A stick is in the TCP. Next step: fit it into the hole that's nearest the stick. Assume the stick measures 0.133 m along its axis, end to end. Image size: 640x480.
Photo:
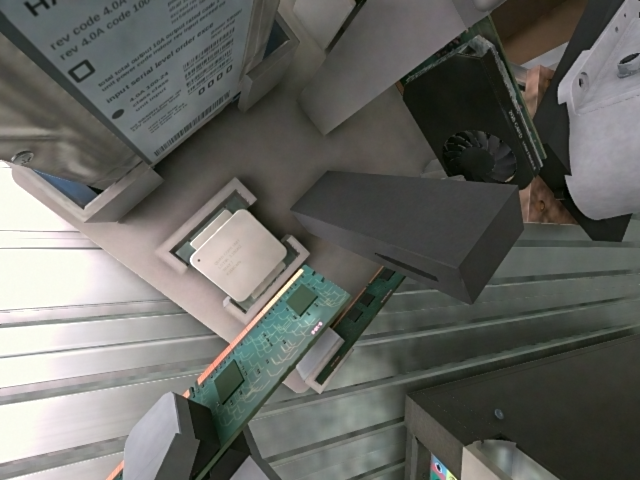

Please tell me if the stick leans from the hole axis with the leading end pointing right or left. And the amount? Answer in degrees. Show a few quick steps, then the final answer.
Leading end at (326, 278)
50 mm back along its center line: (227, 390)
If it were straight, that would be at (228, 392)
The difference has a component of 1.8 px left
At about 3.02 px/mm, that's 1.8 / 3.02 = 0.6 mm
Its rear end leans asin(0.6 / 50) = 1° that way, so its leading end points right
Final answer: 1° right
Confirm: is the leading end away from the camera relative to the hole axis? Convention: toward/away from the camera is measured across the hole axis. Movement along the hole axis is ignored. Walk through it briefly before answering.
Leading end at (326, 278), hole at (402, 265)
Gap along the axis ≈ 26.2 mm
Pushed straight in, it lands at (369, 228)
Its miss has a component of 8.1 px toward the camera
Scale that way ≈ 0.88 px/mm
Offset = 8.1 / 0.88 = 9.2 mm
Final answer: No
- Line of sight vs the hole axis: 70°
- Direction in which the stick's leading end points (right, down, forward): [0.67, -0.71, 0.22]
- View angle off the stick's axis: 83°
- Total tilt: 1°
